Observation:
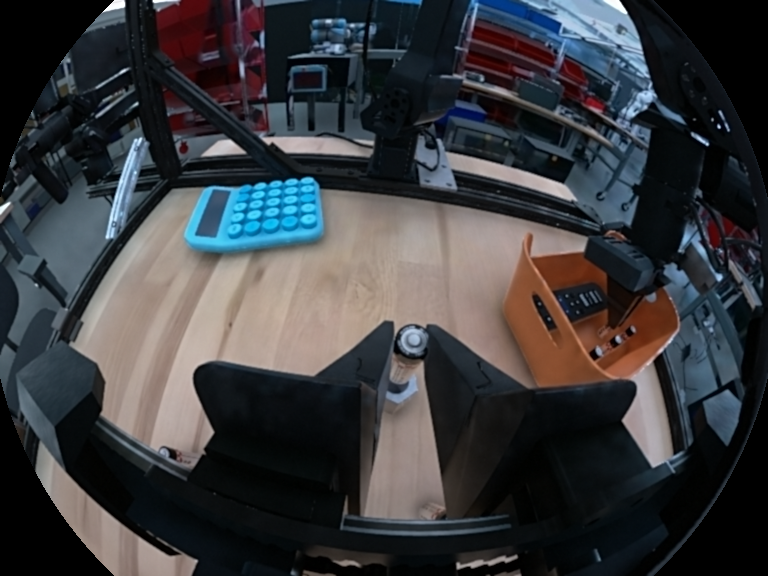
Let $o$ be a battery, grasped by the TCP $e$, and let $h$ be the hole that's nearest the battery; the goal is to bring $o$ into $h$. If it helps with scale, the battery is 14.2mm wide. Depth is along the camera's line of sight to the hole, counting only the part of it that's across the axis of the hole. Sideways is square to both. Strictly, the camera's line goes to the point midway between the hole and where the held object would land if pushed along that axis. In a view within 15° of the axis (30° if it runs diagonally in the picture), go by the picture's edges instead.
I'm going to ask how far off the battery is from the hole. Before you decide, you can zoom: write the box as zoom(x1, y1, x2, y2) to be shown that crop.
zoom(330, 320, 450, 440)
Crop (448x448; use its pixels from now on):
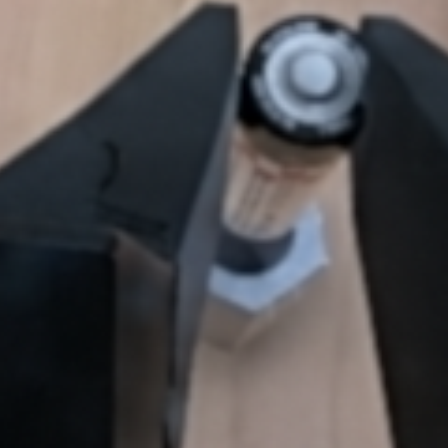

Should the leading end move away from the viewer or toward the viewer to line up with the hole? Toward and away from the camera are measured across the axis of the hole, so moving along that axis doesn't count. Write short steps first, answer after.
Leading end at (260, 192), hole at (245, 228)
Gap along the axis ≈ 24.8 mm
Pushed straight in, it lands at (236, 242)
Its miss has a component of 16.1 px toward the viewer
Scale that way ≈ 5.6 px/mm
Offset = 16.1 / 5.6 = 2.9 mm
=> away

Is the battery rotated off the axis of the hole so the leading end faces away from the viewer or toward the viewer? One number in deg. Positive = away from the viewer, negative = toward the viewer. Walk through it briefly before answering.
If it were straight, the battery would be seen about 22° from end-on
It's seen about 15° from end-on
Its top leans 22 - 15 = 7° toward the viewer, so its leading end points away from the viewer
=> 7

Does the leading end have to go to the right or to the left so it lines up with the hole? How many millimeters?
right, 0.4 mm

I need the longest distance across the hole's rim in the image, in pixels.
101 px

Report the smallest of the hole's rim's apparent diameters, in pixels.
93 px

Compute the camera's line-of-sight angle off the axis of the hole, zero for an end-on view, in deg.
20°
